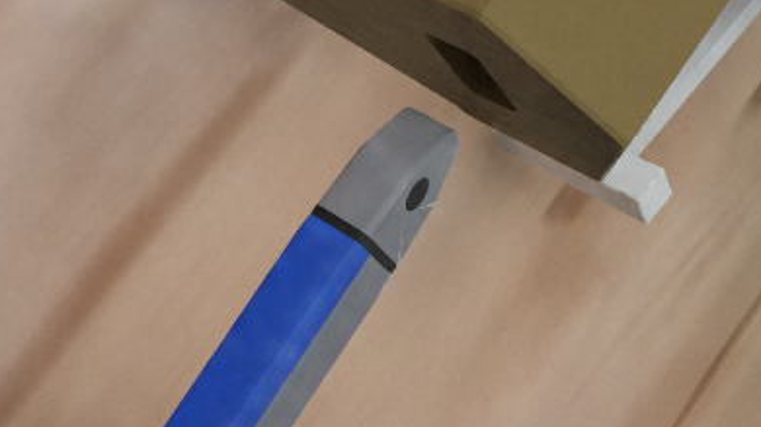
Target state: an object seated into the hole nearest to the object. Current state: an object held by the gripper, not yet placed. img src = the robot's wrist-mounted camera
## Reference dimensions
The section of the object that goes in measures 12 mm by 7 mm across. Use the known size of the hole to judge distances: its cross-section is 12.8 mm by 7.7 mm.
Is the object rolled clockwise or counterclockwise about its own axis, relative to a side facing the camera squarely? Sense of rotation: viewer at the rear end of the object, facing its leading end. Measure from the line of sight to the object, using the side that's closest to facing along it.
Counterclockwise
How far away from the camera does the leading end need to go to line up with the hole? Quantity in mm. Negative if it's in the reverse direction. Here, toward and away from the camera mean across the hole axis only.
-2.4
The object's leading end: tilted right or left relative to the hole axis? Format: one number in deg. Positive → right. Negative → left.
-1.8
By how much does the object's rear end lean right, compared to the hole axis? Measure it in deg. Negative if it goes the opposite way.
1.8
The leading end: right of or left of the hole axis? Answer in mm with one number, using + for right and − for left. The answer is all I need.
-0.3
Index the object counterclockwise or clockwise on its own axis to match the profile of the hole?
Counterclockwise
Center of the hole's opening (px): (472, 73)
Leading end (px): (434, 121)
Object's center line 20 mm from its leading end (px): (330, 276)
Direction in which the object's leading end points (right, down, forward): [0.56, -0.81, 0.16]
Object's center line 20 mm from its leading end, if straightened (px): (325, 273)
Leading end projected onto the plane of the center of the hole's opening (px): (467, 76)
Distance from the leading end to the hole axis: 2.4 mm
